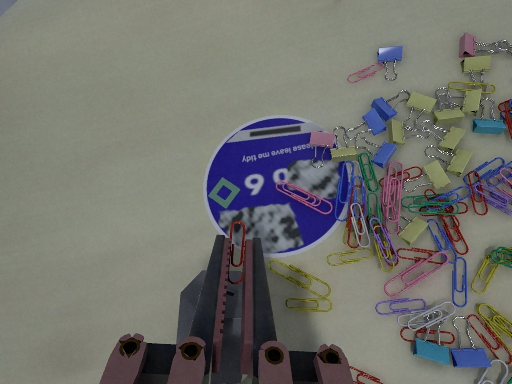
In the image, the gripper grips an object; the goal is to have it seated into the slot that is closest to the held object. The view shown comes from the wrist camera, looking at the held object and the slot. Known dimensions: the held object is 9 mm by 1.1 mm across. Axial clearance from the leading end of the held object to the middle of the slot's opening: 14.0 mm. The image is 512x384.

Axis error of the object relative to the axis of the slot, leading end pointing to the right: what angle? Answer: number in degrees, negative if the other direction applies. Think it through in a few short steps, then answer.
Leading end at (234, 284)
30 mm back along its center line: (239, 228)
If it were straight, that would be at (242, 232)
The difference has a component of 3.7 px to the left
At about 2.04 px/mm, that's 3.7 / 2.04 = 1.8 mm
Its rear end leans asin(1.8 / 30) = 3° that way, so its leading end points to the right
Final answer: +3

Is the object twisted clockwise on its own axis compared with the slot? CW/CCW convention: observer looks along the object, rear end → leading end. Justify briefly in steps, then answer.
Across its leading end, its midline runs from (228, 284) to (241, 284)
Matched to the slot, that would run from (228, 282) to (240, 285)
So it's rolled about 22° anticlockwise
Final answer: No

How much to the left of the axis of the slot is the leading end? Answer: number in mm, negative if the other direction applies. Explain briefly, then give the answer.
Leading end at (234, 284), slot at (224, 291)
Gap along the axis ≈ 14.0 mm
Pushed straight in, it lands at (231, 306)
Its miss has a component of 8.4 px to the right
Scale that way ≈ 1.84 px/mm
Offset = 8.4 / 1.84 = 4.6 mm
Final answer: -4.6

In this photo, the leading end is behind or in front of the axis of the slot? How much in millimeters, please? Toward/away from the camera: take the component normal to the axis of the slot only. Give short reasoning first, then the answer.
Leading end at (234, 284), slot at (224, 291)
Gap along the axis ≈ 14.0 mm
Pushed straight in, it lands at (231, 306)
Its miss has a component of 13.8 px toward the viewer
Scale that way ≈ 1.2 px/mm
Offset = 13.8 / 1.2 = 11.5 mm
Final answer: In front, 11.5 mm

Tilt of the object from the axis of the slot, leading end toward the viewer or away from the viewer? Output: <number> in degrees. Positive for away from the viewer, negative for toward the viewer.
-10

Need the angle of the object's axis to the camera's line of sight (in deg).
64 degrees

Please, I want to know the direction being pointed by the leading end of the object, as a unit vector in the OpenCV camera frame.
[-0.09, 0.98, 0.17]

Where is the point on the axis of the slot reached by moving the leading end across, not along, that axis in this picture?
(227, 270)
